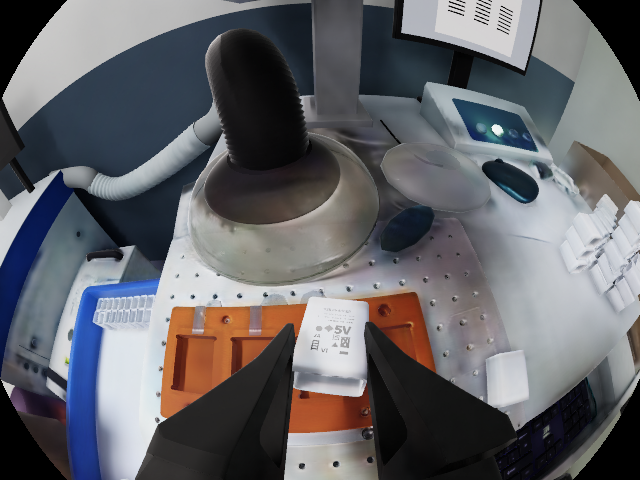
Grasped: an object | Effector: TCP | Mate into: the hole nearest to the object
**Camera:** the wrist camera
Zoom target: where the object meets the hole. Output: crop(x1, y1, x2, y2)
crop(280, 310, 410, 440)
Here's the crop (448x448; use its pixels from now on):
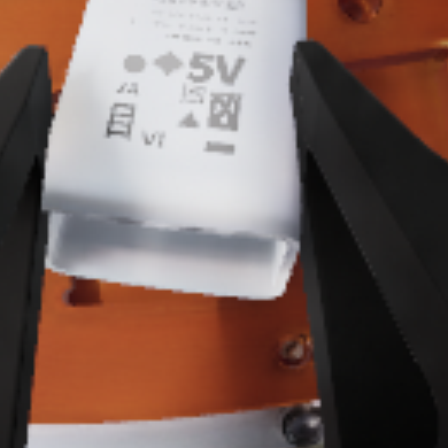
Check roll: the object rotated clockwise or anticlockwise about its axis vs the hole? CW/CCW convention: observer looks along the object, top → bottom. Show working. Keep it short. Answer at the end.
Across its bottom, its midline runs from [79, 143] to [285, 167]
Matched to the hole, that would run from [77, 163] to [284, 146]
So it's rolled about 13° clockwise
Answer: clockwise
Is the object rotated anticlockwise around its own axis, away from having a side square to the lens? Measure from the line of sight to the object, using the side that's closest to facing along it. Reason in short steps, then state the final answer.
Across its bottom, its midline runs from [79, 143] to [285, 167]
Square to the camera, that would run from [77, 151] to [285, 159]
So it's rolled about 5° clockwise
Answer: no
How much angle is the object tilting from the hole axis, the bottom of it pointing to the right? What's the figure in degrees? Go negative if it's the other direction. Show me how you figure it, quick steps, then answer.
Bottom at [181, 157]
20 mm back along its center line: [185, 88]
If it were straight, that would be at [186, 132]
The difference has a component of 0.0 px to the left
At about 7.32 px/mm, that's 0.0 / 7.32 = 0.0 mm
Its top leans asin(0.0 / 20) = 0° that way
Answer: 0
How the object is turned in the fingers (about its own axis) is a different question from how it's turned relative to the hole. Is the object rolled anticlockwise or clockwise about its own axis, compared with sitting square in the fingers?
clockwise
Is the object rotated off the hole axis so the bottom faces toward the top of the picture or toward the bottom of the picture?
down
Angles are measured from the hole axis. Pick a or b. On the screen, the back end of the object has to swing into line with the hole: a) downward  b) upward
a
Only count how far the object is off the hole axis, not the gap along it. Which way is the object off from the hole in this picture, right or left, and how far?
Right, 4.9 mm
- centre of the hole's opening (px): [151, 190]
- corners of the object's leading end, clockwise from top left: [106, 35], [291, 54], [275, 299], [47, 270]
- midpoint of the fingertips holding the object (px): [170, 79]
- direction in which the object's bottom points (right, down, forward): [0.02, 0.84, 0.55]
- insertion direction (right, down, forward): [0.02, 0.61, 0.79]
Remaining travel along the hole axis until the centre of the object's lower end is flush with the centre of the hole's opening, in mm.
Can't tell exactly from nearly end-on: roughly 36 to 55 mm. A look from the side would help.
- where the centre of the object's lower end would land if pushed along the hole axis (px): [175, 190]
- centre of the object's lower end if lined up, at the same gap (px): [150, 157]
